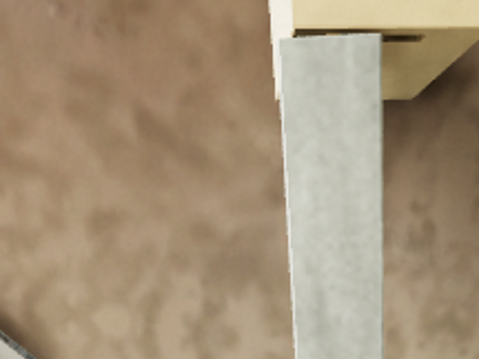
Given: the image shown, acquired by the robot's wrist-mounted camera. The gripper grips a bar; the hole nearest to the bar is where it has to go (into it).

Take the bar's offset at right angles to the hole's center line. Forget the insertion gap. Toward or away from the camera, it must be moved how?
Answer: Away from the camera
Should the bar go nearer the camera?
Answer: No
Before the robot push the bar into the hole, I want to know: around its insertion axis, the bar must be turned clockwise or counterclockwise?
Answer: Clockwise
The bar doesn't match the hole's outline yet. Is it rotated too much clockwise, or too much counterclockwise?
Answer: It's rotated too much counterclockwise.
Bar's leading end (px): [329, 37]
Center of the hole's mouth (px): [373, 38]
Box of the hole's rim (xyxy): [321, 34, 426, 42]
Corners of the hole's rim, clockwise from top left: [324, 35], [426, 34], [420, 41], [321, 42]
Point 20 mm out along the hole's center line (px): [375, 129]
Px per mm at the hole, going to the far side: 1.5
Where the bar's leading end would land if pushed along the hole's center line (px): [328, 30]
